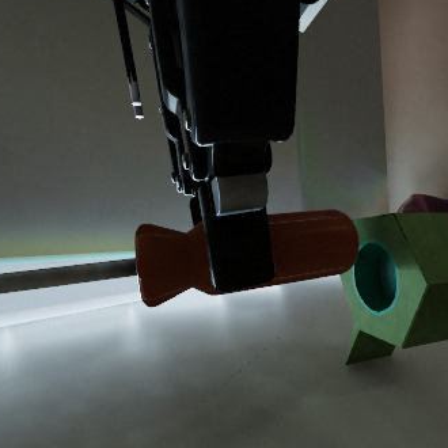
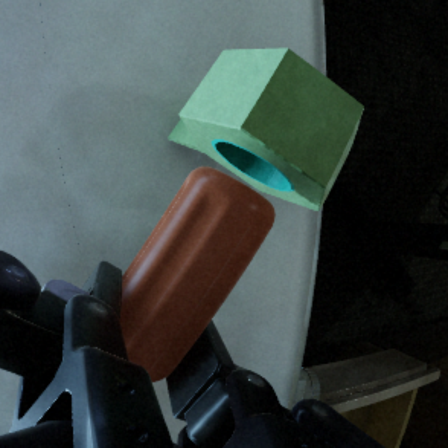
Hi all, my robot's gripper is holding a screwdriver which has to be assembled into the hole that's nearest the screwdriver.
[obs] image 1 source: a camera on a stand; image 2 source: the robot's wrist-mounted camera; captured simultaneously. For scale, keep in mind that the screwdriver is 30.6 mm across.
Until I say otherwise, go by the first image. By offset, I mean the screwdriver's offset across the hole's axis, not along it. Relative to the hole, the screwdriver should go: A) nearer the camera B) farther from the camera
A

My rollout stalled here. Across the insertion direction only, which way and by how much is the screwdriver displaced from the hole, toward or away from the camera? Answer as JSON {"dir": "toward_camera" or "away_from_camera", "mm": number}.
{"dir": "away_from_camera", "mm": 3.7}

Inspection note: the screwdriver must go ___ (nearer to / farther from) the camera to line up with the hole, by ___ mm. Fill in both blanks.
Nearer to, 3.7 mm

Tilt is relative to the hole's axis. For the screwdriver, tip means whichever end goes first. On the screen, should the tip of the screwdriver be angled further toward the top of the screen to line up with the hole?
No

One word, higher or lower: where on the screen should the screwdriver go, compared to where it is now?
lower

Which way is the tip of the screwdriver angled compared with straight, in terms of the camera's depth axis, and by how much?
Away from the camera, 2°

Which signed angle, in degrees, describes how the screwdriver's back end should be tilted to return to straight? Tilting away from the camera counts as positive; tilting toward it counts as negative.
+2°
